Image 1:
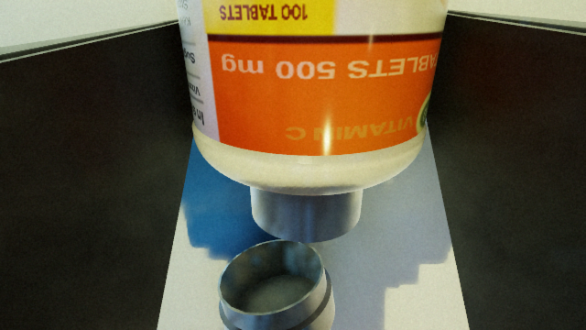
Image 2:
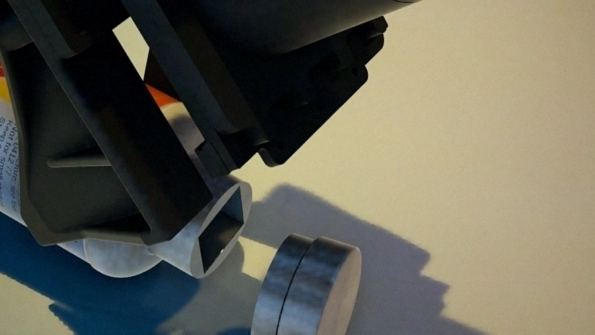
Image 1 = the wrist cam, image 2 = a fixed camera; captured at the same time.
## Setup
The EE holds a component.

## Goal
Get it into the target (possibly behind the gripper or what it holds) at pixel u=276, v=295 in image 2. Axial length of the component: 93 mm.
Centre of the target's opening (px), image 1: (270, 271)
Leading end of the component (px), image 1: (305, 206)
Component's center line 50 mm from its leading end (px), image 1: (309, 21)
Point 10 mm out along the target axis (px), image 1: (264, 246)
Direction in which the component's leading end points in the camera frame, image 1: [0.00, 0.90, 0.44]
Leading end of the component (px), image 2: (221, 230)
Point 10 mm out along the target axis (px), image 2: (243, 284)
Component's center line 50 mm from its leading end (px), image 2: (88, 156)
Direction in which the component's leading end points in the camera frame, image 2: [0.84, 0.44, -0.33]
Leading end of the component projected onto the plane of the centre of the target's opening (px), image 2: (297, 254)
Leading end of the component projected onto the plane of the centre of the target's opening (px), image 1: (317, 271)
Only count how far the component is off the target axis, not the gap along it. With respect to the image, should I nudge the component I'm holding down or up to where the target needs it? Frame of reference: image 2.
down
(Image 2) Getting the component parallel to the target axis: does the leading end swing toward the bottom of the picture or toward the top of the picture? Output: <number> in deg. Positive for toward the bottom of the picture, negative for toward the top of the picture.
-10.7
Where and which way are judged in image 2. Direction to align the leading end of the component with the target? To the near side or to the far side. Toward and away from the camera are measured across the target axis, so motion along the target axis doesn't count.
Near side
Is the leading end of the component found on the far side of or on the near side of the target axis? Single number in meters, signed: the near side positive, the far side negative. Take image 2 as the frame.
-0.010
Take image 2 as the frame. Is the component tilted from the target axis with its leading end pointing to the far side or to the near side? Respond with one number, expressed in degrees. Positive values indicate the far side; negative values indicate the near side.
-3.5
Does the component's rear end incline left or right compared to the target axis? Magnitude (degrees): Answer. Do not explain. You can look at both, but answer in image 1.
Right, 8.7°
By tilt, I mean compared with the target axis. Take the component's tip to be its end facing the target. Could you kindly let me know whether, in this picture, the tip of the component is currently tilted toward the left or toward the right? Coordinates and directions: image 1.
The tip is tilted toward the left.
